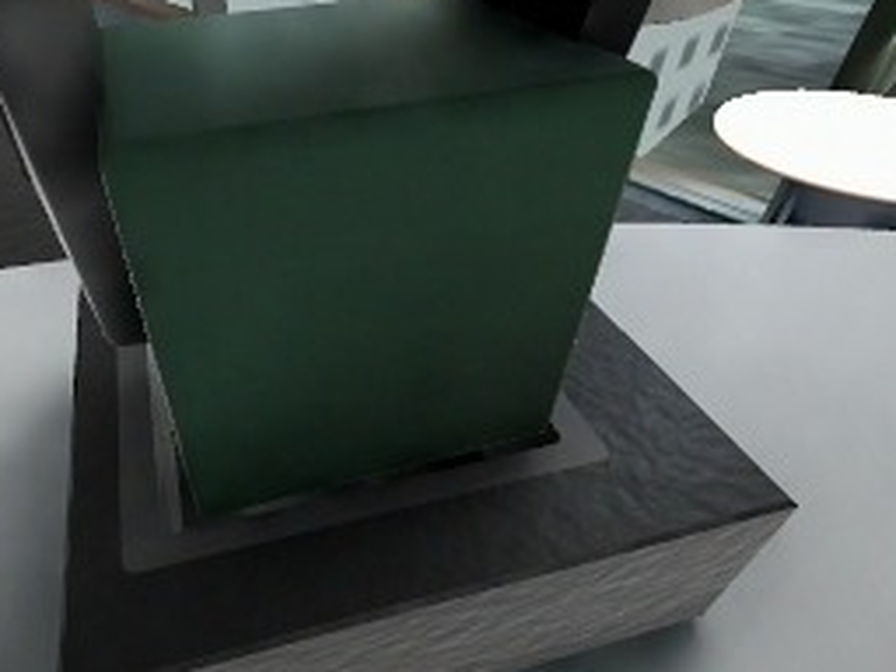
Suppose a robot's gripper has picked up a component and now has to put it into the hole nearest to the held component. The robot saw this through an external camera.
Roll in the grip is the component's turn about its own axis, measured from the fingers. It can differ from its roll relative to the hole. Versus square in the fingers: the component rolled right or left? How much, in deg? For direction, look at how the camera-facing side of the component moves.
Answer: 1° right
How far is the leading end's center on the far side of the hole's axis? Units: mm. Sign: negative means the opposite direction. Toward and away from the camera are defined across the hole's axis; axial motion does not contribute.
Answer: -2.6
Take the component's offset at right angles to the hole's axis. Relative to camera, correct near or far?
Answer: Far
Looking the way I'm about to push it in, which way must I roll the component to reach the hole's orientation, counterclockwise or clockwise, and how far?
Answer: Clockwise, 2°.
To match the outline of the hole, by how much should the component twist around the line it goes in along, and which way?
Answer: Clockwise, 2°.
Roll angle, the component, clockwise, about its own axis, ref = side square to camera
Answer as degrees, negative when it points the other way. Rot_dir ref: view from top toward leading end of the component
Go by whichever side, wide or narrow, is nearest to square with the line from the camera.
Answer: -17
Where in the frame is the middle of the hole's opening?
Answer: (327,367)
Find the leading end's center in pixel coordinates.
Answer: (338,377)
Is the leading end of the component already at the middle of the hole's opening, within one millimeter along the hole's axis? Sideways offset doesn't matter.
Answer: yes
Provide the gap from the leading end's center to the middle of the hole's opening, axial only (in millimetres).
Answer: 0.9
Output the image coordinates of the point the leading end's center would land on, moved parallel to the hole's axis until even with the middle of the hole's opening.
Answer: (338,382)
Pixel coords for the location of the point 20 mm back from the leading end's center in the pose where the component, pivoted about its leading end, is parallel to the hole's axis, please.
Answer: (336,226)
